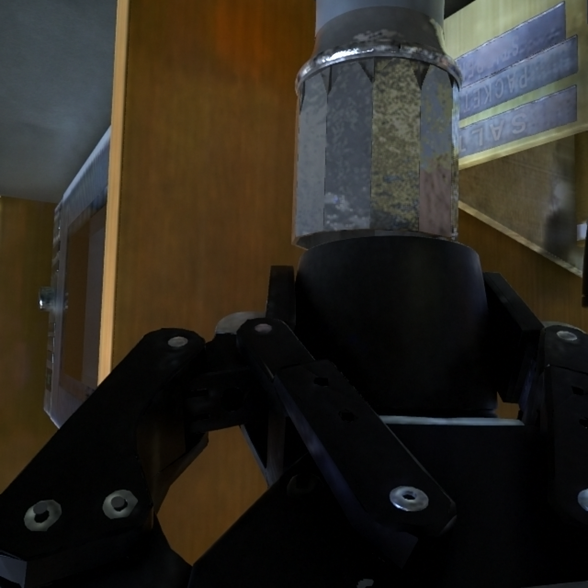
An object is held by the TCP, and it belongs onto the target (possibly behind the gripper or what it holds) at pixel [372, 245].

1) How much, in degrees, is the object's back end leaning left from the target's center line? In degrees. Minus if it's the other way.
-1

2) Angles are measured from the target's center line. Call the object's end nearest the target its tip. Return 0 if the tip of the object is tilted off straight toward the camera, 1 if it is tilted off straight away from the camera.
1

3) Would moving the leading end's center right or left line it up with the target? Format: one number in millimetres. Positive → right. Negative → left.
-4.2

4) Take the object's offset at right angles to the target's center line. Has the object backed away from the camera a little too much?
No

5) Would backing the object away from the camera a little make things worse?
No
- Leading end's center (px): [386, 258]
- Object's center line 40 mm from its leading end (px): [387, 398]
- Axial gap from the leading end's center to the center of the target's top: 5.2 mm
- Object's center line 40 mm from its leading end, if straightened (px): [385, 397]
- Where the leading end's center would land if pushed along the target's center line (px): [386, 241]
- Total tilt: 5 degrees
